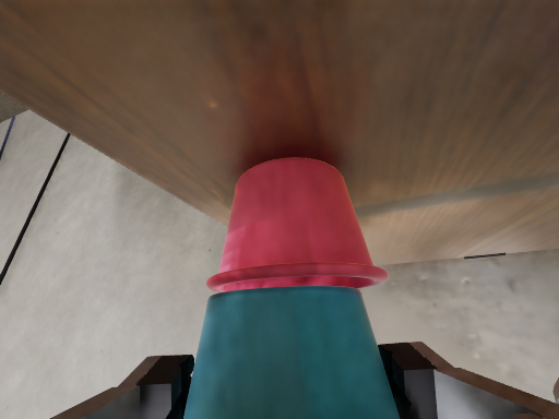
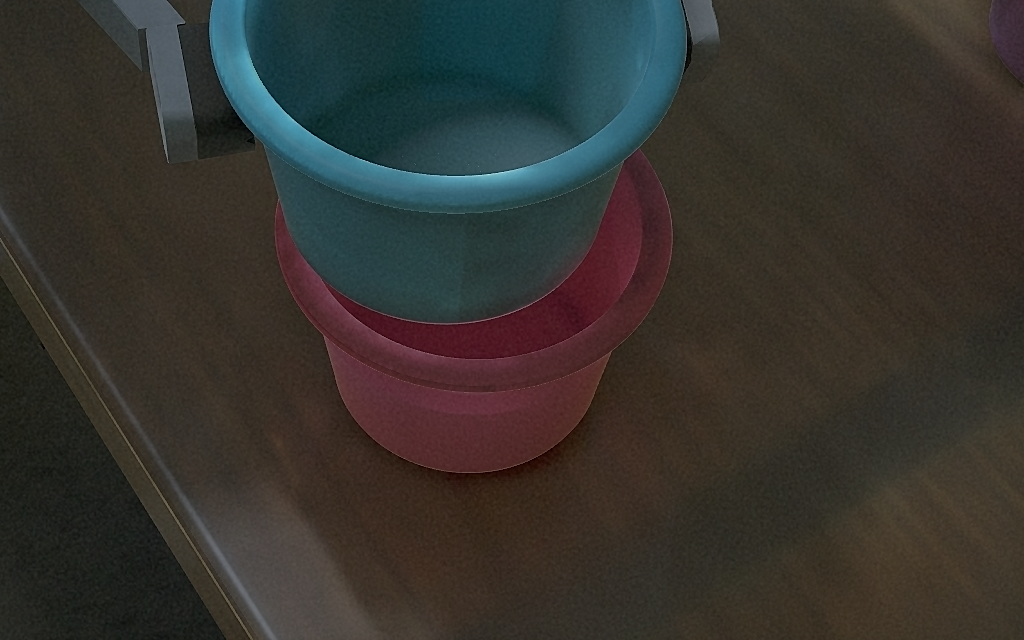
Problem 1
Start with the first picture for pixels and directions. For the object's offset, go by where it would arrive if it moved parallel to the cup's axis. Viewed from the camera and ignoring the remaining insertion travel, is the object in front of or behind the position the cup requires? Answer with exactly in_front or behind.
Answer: in_front
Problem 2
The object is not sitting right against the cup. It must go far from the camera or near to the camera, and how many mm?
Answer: Far from the camera, by 4 mm.
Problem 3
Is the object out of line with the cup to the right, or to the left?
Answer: left
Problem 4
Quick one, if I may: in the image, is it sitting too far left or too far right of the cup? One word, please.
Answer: left
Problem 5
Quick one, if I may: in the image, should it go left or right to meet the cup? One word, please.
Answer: right
